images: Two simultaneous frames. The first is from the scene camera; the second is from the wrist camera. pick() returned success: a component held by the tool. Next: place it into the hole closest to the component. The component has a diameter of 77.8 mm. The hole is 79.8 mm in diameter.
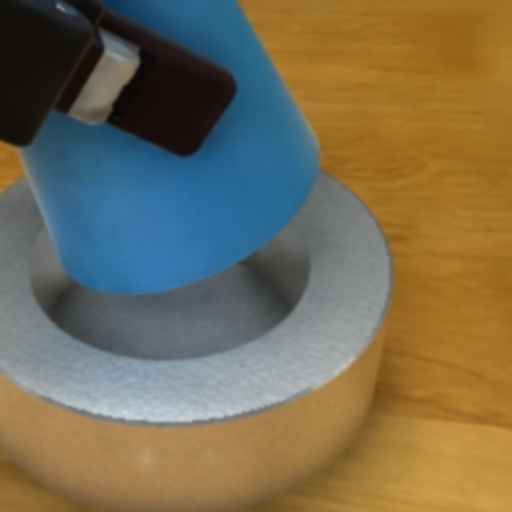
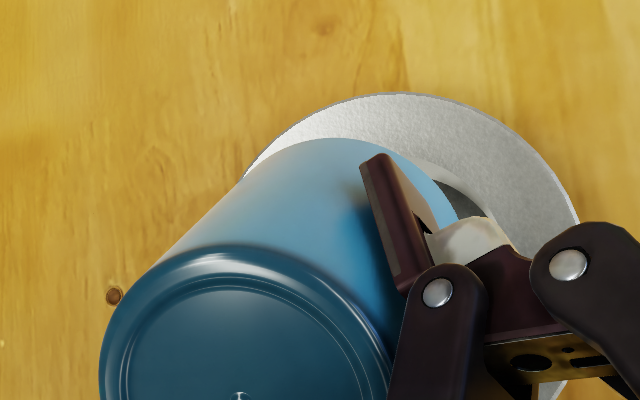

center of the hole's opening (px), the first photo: (166, 259)
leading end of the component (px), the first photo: (182, 196)
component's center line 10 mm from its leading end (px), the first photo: (169, 169)
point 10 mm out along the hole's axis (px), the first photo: (166, 232)
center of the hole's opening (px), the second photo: (380, 274)
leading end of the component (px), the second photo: (336, 266)
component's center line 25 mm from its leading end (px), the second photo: (318, 293)
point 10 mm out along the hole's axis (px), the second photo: (373, 272)
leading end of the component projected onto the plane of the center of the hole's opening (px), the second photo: (349, 269)
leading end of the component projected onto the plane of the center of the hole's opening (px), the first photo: (182, 238)

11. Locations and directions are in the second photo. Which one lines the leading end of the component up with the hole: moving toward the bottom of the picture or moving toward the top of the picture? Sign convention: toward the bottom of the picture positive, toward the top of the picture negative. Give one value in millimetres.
1.9

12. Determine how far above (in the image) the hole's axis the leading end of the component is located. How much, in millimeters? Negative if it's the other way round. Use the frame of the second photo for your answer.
1.9

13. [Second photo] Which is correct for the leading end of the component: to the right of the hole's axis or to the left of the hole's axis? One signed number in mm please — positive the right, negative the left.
-10.1

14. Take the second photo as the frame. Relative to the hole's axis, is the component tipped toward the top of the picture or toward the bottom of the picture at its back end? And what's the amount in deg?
21° down

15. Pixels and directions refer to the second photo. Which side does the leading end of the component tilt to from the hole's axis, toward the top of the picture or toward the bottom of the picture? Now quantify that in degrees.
21° up

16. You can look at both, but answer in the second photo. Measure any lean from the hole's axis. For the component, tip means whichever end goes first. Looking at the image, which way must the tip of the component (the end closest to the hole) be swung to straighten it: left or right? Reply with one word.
right
